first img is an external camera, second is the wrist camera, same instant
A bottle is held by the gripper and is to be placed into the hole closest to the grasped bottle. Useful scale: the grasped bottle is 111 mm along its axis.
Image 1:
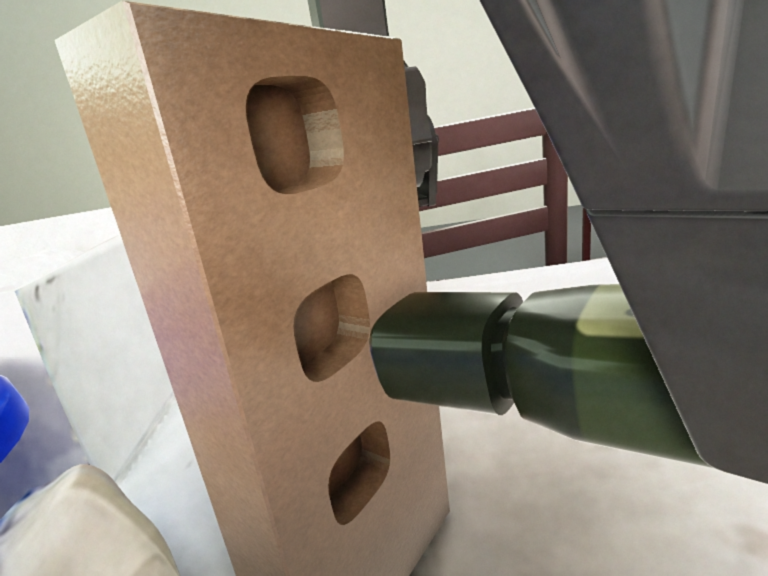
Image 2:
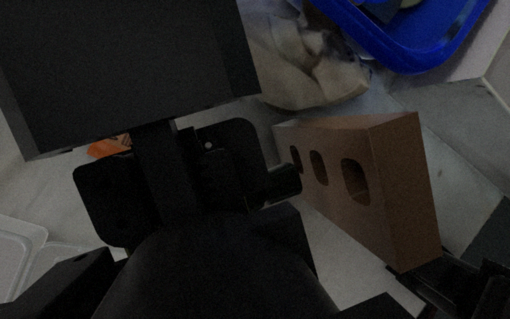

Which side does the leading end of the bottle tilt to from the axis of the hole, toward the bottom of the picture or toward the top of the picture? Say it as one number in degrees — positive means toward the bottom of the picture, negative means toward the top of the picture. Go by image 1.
5

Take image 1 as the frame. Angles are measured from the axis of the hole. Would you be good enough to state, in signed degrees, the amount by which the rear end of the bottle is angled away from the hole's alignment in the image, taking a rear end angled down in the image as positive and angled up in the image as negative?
-5°

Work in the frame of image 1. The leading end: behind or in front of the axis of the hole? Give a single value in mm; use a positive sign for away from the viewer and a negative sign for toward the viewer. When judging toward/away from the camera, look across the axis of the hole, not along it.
1.6

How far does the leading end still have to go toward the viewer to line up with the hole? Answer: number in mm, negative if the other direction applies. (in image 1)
1.6

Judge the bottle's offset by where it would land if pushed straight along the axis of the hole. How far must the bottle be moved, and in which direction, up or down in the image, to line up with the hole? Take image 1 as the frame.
0.8 mm up

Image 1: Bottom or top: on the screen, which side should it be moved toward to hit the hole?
top

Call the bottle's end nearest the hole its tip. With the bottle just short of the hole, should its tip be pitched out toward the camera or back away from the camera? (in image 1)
Out toward the camera

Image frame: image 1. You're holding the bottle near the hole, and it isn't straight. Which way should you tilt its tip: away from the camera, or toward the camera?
toward
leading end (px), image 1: [400, 342]
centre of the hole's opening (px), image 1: [335, 326]
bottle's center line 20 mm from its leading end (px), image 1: [485, 349]
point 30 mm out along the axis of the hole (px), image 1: [448, 348]
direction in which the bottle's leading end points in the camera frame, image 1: [-0.78, 0.01, 0.63]
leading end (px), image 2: [294, 177]
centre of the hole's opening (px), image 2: [318, 167]
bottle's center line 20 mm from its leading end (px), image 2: [268, 187]
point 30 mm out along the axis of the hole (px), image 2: [278, 182]
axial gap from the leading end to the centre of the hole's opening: 17.8 mm
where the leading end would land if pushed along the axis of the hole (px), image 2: [318, 168]
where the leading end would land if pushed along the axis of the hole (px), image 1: [339, 330]

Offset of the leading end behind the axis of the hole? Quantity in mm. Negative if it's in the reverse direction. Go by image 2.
1.7

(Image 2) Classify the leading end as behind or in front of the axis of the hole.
behind

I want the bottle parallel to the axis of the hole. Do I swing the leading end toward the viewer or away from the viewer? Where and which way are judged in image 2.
toward

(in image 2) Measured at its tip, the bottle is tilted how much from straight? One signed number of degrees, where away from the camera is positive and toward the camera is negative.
+7°
